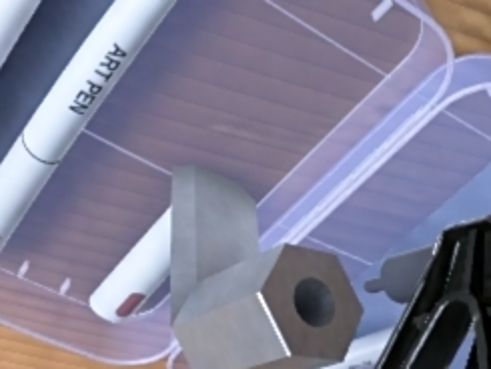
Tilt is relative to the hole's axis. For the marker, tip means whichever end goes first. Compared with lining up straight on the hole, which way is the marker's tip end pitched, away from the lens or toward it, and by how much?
Away from the lens, 4°
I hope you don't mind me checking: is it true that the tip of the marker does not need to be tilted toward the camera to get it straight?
No
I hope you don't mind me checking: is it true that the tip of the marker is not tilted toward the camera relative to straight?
Yes
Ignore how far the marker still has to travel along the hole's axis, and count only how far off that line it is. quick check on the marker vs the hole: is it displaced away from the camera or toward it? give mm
away from the camera, 2 mm
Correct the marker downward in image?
No
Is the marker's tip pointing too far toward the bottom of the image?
No
